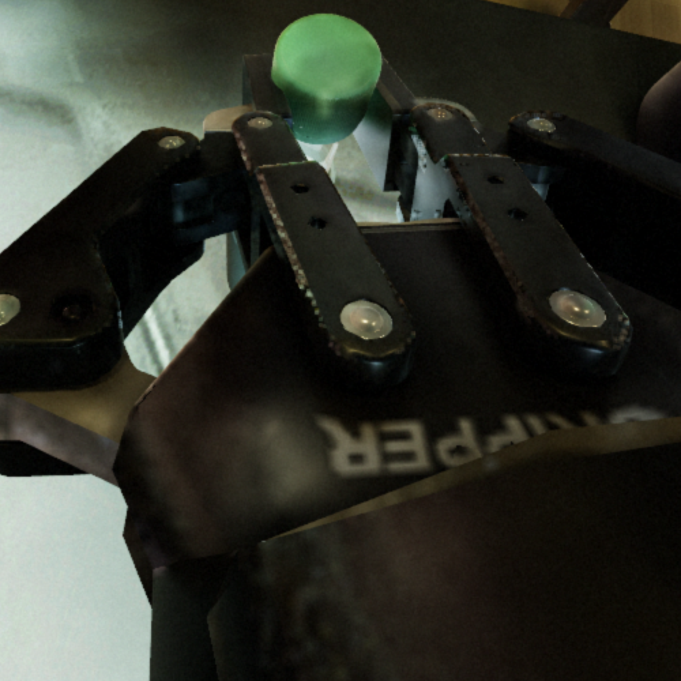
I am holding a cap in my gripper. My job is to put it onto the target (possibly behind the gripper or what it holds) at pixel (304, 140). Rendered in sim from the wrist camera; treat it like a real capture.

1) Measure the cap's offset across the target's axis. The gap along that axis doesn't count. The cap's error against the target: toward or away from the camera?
Toward
